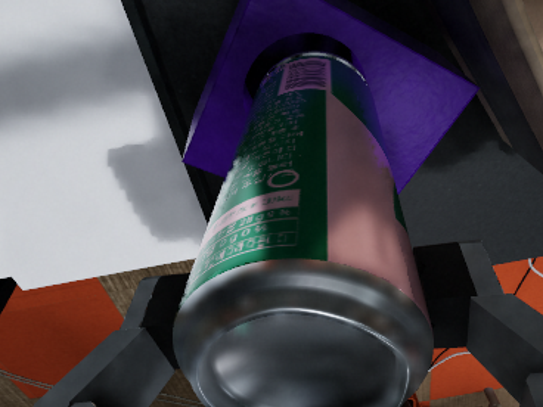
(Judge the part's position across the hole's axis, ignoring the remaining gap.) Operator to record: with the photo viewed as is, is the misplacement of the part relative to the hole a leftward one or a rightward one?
Rightward

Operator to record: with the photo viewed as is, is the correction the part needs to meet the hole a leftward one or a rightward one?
Leftward

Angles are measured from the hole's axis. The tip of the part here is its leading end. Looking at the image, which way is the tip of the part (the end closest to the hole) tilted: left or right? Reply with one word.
right

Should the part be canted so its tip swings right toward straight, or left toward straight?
Left

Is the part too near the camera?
No

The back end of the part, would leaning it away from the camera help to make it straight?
Yes

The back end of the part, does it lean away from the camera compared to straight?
No

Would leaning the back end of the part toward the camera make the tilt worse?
Yes
